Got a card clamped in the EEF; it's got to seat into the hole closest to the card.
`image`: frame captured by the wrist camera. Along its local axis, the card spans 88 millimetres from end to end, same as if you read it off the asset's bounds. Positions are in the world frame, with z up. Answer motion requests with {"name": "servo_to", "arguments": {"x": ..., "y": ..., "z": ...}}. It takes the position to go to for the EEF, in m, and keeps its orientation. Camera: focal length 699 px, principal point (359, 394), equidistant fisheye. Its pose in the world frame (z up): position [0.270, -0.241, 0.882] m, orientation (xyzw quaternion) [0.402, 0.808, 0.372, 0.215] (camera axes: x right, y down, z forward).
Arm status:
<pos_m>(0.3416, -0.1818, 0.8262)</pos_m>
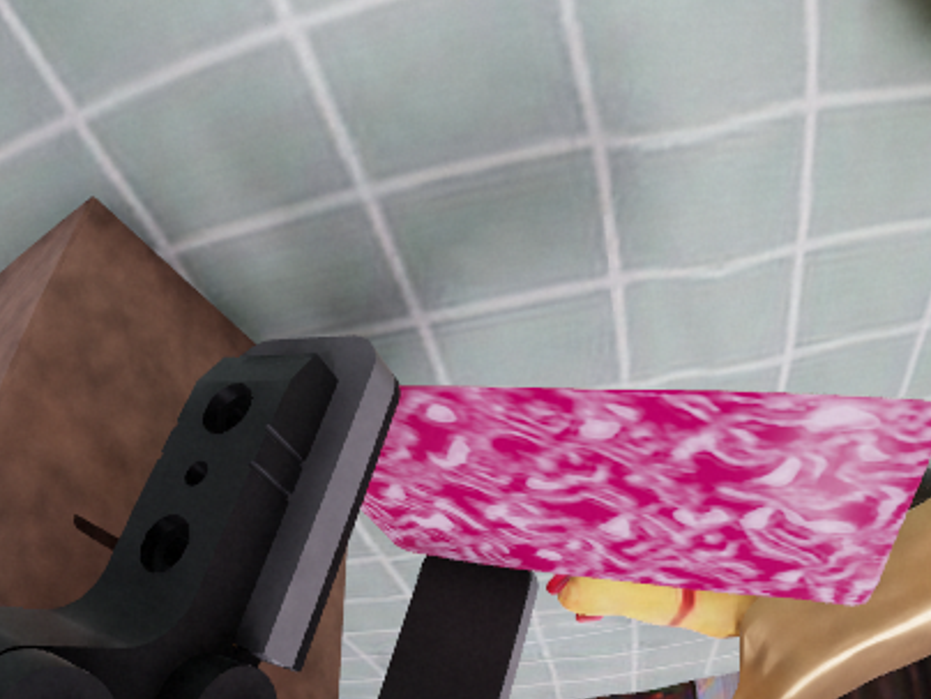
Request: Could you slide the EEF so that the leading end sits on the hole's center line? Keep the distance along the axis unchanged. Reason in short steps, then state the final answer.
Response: Now at (0.3416, -0.1818, 0.8262)
Move by (0.0021, 0.0058, 0.0107)
x: 0.3416 + 0.0021 = 0.3437
y: -0.1818 + 0.0058 = -0.1760
z: 0.8262 + 0.0107 = 0.8369
So: {"name": "servo_to", "arguments": {"x": 0.3437, "y": -0.1760, "z": 0.8369}}
